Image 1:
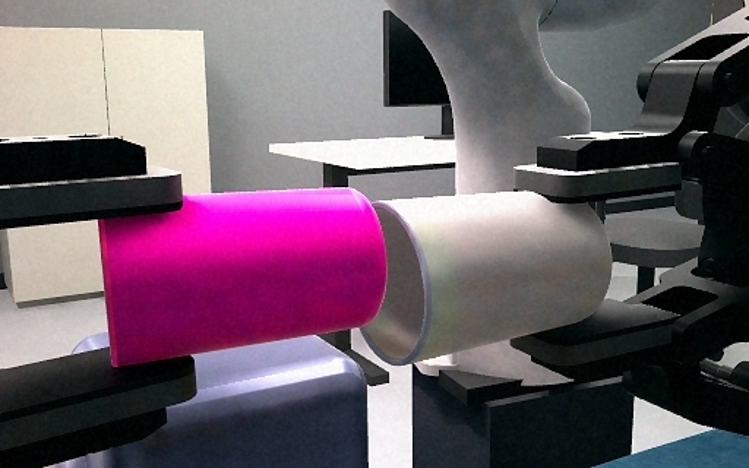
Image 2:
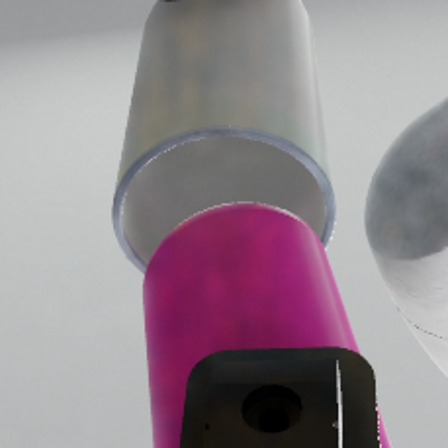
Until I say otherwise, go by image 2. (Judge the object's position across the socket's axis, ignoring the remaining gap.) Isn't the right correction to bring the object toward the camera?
Yes
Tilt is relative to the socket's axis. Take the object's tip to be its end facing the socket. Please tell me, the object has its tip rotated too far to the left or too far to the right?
Too far to the left.
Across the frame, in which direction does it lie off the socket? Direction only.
right
